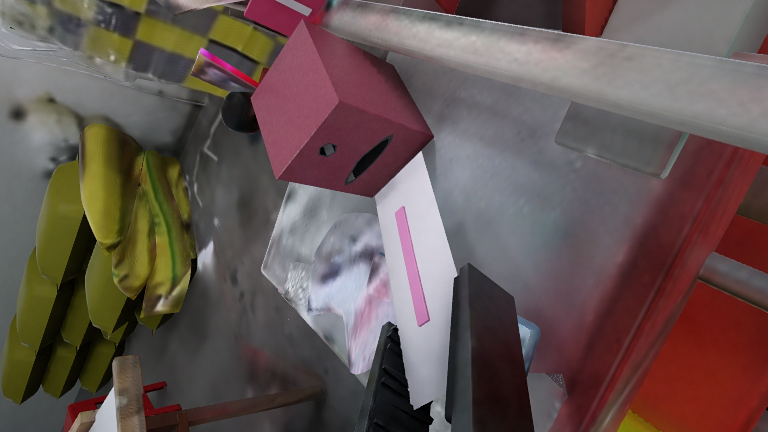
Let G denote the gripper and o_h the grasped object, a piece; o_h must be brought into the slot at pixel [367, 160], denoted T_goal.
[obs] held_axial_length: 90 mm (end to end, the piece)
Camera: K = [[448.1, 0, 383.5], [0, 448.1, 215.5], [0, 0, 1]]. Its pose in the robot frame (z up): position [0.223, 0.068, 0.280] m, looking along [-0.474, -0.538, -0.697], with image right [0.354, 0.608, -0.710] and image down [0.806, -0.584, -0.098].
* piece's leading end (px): (397, 174)
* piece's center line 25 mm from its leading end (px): (407, 220)
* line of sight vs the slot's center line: 54.4°
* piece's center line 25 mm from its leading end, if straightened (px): (420, 223)
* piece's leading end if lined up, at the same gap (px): (381, 193)
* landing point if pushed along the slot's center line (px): (380, 141)
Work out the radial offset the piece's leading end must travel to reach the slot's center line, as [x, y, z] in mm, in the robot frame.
[0.0, -12.6, -1.9]
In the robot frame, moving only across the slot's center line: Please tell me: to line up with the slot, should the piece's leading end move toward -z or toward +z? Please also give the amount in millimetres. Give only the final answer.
2 mm -z
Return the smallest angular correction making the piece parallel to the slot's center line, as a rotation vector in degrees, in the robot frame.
[0, 16, 0]
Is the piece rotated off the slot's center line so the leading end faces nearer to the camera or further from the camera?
further
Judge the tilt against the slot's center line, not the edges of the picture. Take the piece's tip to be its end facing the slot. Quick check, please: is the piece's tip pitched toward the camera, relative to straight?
No
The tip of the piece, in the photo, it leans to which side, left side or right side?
right
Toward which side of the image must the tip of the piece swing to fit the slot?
Left
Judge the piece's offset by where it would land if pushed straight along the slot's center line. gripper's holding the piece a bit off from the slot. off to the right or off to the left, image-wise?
to the right
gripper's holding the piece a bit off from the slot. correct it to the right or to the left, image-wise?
to the left
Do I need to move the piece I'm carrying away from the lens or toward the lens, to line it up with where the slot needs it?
I need to move it away from the lens.
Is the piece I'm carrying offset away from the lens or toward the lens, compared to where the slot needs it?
It's offset toward the lens.
